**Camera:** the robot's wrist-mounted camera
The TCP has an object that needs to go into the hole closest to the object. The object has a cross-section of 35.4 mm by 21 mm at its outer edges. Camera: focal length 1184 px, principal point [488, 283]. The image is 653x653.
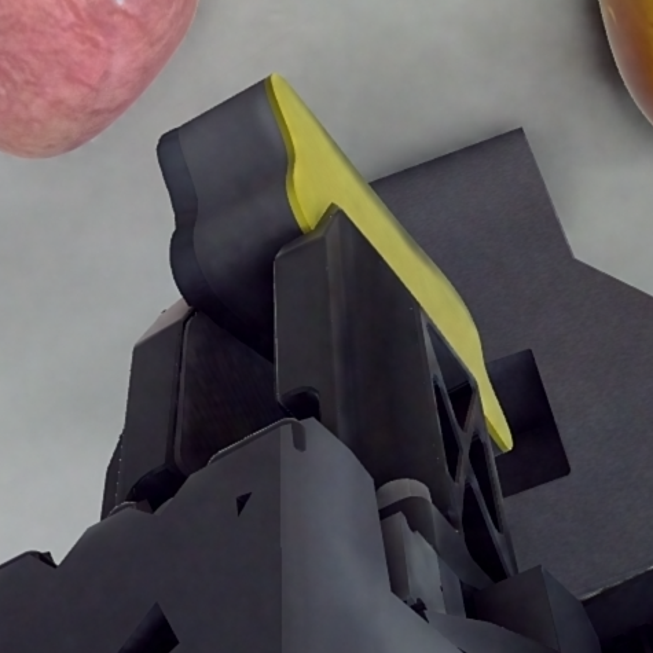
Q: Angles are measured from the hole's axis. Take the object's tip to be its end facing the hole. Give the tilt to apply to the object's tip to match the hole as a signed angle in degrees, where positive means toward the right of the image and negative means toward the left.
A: -11°
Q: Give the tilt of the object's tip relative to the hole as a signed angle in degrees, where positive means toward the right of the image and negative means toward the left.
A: +11°
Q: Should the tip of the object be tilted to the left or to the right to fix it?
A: The tip should be tilted to the left.
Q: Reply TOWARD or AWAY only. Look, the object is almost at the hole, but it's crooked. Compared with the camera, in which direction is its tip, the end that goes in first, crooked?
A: AWAY
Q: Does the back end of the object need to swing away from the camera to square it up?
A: Yes
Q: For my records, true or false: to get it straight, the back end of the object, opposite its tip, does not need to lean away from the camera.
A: False
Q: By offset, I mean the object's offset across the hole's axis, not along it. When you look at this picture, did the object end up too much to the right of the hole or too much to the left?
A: left
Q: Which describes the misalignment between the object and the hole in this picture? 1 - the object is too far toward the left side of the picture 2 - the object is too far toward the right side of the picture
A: 1
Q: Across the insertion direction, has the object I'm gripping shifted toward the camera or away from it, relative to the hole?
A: It has shifted toward the camera.
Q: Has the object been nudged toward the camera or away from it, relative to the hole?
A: Toward it
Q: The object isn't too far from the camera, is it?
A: No, it isn't.
